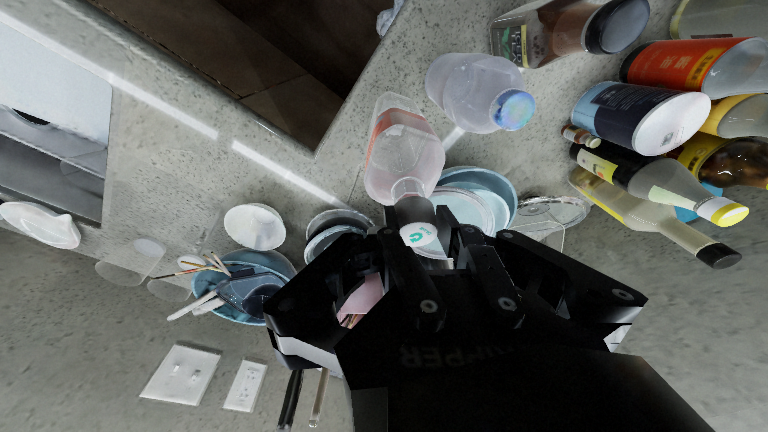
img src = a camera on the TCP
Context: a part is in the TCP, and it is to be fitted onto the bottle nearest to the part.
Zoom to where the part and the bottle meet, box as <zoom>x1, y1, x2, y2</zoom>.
<zoom>370, 160, 470, 260</zoom>
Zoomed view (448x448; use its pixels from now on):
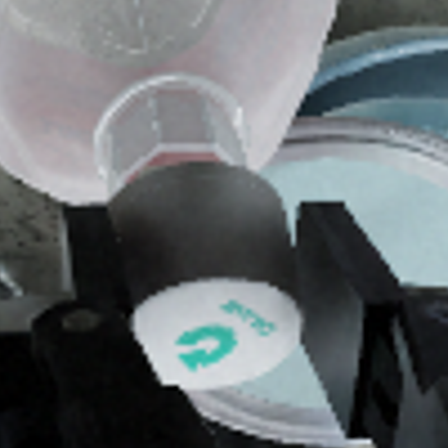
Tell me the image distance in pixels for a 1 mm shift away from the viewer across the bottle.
4.3
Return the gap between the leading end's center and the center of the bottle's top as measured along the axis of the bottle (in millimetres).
20.1 mm
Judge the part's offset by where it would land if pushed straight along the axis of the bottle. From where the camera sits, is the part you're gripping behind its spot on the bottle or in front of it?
In front
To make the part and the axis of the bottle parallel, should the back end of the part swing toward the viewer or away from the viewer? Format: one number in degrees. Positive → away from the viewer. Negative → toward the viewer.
-13
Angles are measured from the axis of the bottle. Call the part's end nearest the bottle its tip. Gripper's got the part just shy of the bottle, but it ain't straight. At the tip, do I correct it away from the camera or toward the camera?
Away
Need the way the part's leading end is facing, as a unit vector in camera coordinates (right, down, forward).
[-0.04, -0.75, 0.66]
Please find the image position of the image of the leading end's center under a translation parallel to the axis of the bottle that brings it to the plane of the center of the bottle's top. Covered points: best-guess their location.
(176, 167)
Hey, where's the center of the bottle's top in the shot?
(181, 203)
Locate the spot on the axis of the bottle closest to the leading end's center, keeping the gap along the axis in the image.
(194, 266)
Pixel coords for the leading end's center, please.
(189, 229)
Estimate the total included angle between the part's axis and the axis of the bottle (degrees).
13°
